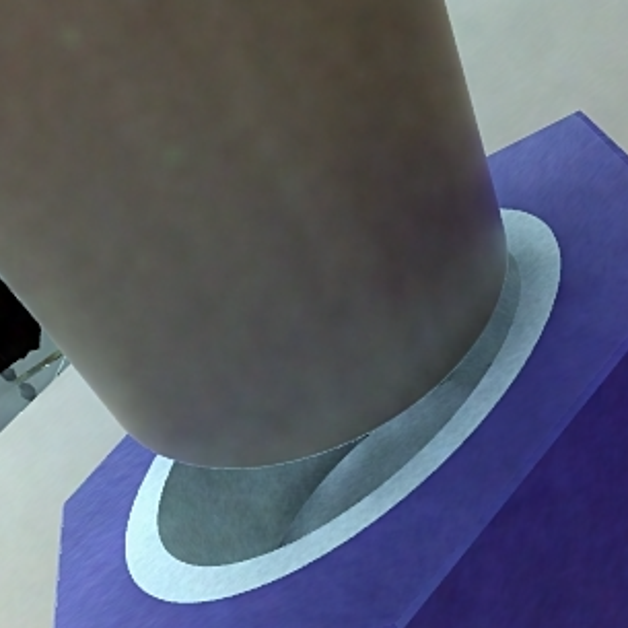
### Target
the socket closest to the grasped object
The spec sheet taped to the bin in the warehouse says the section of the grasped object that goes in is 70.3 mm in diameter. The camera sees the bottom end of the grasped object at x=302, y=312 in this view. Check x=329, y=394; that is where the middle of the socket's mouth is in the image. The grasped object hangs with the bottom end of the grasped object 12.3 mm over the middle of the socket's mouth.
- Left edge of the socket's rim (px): x=160, y=540
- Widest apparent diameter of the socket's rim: 455 px
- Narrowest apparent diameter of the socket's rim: 182 px
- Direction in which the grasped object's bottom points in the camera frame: [0.37, 0.66, 0.66]
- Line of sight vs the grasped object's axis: 53°
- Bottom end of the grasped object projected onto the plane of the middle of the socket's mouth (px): x=349, y=367
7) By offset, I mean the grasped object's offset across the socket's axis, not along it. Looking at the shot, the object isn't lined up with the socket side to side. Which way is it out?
Right
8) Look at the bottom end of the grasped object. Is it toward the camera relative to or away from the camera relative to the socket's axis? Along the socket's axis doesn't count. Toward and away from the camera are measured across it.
Away
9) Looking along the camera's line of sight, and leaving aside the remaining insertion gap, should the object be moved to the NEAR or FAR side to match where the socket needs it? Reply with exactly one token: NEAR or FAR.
NEAR
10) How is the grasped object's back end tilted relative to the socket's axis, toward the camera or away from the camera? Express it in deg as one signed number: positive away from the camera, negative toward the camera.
-18
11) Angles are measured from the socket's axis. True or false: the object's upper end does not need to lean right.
true
